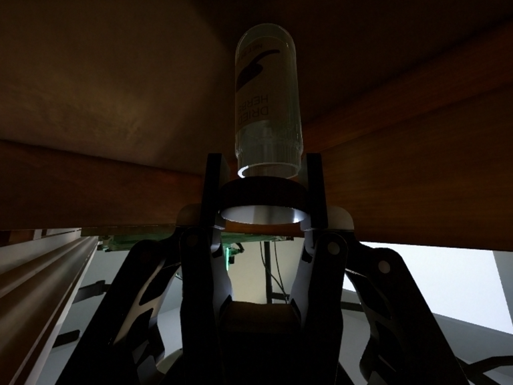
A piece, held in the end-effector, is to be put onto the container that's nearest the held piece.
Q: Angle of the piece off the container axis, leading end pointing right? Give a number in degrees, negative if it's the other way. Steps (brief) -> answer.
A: Leading end at (263, 194)
10 mm back along its center line: (262, 213)
If it were straight, that would be at (263, 213)
The difference has a component of 0.9 px left
At about 1.96 px/mm, that's 0.9 / 1.96 = 0.5 mm
Its back end leans asin(0.5 / 10) = 3° that way, so its leading end points right
=> 3
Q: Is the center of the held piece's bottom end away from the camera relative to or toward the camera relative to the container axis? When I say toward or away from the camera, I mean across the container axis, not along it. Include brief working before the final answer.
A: Leading end at (263, 194), container at (269, 173)
Gap along the axis ≈ 14.8 mm
Pushed straight on, it lands at (262, 167)
Its miss has a component of 6.5 px toward the camera
Scale that way ≈ 0.52 px/mm
Offset = 6.5 / 0.52 = 12.5 mm
=> toward
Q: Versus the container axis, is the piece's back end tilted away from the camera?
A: no
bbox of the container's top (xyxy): [238, 162, 301, 181]
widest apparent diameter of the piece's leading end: 87 px
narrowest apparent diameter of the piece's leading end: 31 px
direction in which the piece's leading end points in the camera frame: [0.03, -0.93, 0.36]
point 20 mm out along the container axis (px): (271, 206)
